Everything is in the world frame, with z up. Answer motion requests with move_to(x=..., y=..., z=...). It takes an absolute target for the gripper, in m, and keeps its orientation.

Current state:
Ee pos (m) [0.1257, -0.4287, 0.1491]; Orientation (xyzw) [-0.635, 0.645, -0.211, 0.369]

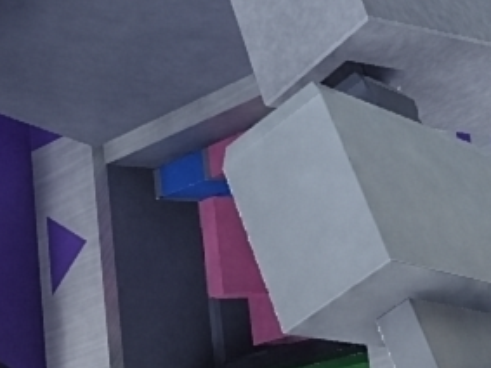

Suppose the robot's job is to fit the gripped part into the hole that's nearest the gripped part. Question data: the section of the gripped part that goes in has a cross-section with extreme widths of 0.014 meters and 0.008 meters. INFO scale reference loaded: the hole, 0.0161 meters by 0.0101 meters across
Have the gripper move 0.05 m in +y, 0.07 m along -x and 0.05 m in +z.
move_to(x=0.0557, y=-0.3787, z=0.1991)
